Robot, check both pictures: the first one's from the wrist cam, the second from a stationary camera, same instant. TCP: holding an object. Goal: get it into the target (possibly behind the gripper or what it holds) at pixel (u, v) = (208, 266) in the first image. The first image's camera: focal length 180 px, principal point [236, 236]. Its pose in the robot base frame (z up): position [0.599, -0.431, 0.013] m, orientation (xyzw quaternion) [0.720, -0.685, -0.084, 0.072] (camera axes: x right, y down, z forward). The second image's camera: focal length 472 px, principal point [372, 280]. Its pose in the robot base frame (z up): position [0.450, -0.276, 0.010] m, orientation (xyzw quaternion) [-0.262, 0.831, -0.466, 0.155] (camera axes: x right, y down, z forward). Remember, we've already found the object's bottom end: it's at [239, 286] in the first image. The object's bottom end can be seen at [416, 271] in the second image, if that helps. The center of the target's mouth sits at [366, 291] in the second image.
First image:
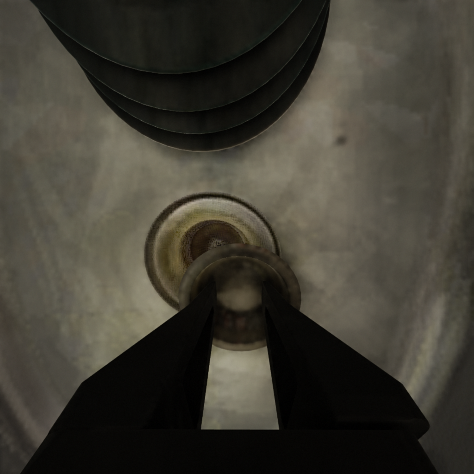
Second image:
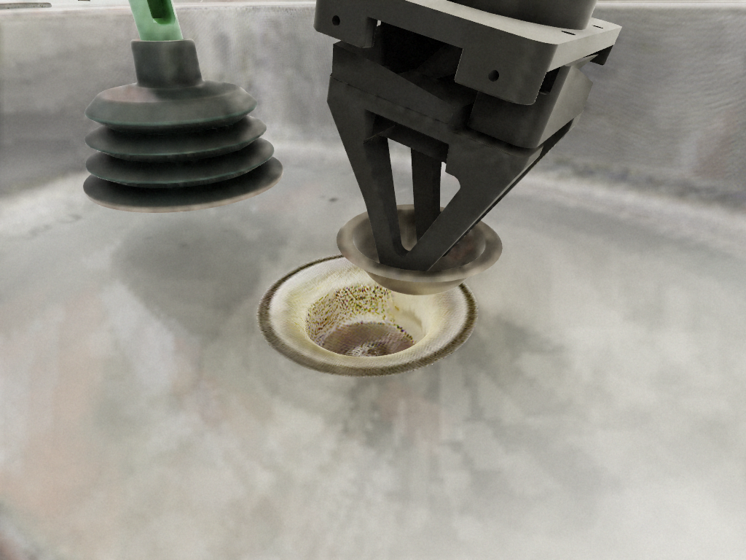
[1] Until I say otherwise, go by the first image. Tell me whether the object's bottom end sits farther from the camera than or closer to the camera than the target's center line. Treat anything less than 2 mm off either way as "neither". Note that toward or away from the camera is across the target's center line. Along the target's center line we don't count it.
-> Farther
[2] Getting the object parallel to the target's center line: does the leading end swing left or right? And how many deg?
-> 0°
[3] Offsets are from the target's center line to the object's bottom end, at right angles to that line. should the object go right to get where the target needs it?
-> no
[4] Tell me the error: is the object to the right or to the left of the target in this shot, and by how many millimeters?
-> To the right, 23.3 millimeters
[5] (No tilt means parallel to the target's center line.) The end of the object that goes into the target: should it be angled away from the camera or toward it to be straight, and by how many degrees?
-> Away from the camera, 2°
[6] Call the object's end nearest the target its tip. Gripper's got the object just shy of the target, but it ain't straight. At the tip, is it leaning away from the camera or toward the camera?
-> Toward
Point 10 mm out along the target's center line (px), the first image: [205, 272]
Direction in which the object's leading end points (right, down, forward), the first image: [0.03, -0.25, 0.97]
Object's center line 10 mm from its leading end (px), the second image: [417, 252]
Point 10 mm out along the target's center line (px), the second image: [365, 271]
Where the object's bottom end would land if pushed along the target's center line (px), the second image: [415, 278]
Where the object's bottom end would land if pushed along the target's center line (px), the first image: [239, 284]
